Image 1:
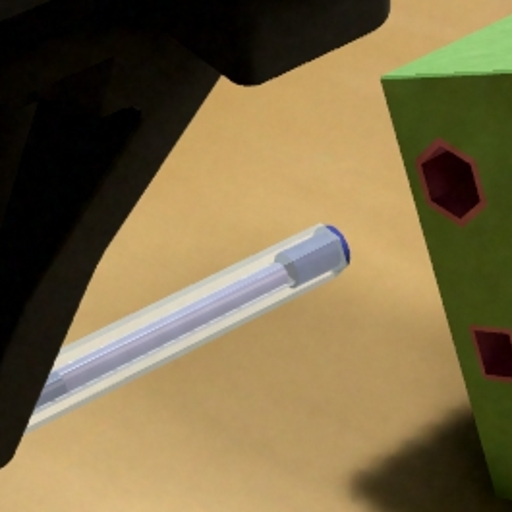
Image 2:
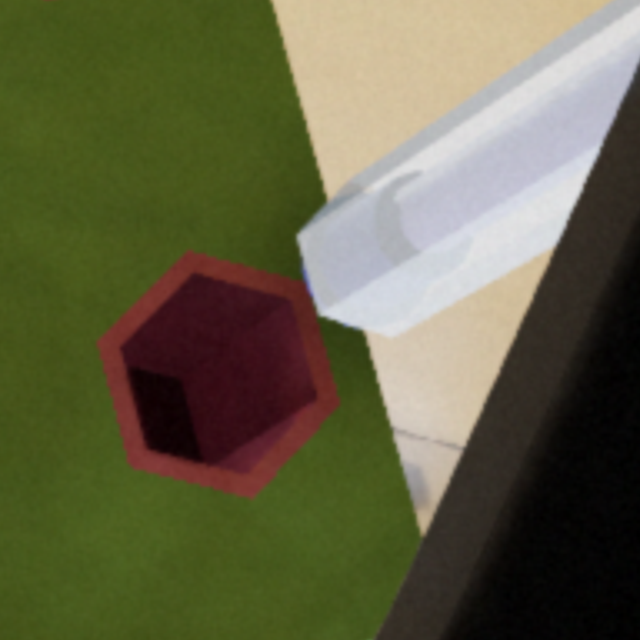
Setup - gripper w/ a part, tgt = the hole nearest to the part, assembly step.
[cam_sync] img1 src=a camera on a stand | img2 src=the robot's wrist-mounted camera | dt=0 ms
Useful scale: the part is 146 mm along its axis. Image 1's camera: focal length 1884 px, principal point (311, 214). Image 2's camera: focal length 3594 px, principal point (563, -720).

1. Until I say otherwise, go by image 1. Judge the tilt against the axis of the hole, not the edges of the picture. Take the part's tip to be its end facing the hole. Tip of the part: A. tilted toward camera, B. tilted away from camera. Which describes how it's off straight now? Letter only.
A
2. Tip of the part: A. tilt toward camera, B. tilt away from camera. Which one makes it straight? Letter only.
B
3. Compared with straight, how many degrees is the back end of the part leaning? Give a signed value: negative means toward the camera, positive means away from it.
+4°
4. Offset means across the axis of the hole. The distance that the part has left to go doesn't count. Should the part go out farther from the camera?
No
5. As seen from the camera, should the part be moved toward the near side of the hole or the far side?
near
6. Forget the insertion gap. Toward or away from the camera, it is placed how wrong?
Too far away from the camera
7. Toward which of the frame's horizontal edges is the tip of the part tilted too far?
Toward the bottom edge
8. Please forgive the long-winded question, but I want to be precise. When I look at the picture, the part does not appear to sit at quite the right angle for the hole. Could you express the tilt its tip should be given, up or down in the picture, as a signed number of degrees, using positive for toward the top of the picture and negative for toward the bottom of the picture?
+2°
